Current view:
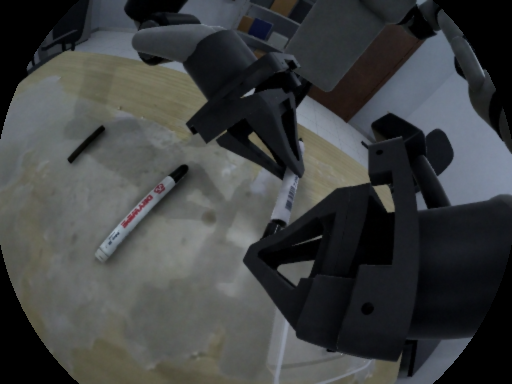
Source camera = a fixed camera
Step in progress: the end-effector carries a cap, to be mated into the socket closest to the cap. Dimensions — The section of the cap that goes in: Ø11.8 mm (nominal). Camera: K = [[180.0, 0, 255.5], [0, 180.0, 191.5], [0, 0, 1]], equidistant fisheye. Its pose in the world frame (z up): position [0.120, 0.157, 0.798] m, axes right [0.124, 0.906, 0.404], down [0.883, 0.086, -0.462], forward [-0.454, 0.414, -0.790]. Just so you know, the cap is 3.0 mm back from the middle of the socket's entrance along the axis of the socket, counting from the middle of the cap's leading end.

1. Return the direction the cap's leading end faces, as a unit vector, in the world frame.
[-0.87, 0.48, 0.06]
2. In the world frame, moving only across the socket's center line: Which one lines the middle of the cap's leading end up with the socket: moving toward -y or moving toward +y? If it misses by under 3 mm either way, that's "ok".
ok
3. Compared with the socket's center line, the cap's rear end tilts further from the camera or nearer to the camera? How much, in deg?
Further, 3°
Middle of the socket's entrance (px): (278, 223)
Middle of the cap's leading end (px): (274, 226)
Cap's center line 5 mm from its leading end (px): (272, 231)
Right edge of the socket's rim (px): (286, 225)
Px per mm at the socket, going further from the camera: 0.6
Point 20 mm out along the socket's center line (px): (271, 246)
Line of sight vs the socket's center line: 61°
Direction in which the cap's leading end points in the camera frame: [0.35, -0.76, 0.55]
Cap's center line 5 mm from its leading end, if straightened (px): (272, 231)
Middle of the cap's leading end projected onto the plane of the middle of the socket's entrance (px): (275, 222)
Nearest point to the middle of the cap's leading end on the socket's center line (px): (277, 227)
